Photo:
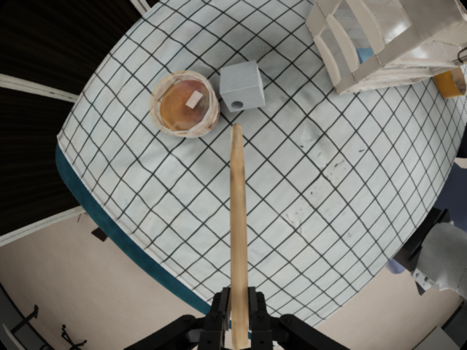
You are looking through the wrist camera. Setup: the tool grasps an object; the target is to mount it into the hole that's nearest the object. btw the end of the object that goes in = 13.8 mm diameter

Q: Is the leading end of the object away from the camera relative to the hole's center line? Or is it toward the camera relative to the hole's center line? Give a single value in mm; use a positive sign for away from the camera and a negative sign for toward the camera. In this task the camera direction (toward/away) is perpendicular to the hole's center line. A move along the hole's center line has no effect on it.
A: -0.8
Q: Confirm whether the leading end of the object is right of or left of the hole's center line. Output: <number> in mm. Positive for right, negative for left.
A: -1.5
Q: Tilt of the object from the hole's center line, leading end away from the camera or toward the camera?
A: away
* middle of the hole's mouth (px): (237, 105)
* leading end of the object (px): (236, 124)
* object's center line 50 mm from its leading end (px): (237, 165)
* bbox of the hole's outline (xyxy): [231, 101, 243, 108]
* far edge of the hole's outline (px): (237, 108)
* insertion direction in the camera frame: [-0.01, -0.95, 0.32]
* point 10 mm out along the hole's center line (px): (237, 111)
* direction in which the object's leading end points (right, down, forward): [-0.01, -0.94, 0.35]
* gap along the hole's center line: 29.3 mm
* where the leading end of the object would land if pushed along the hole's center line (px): (235, 104)
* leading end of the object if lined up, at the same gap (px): (237, 125)
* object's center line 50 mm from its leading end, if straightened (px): (237, 166)
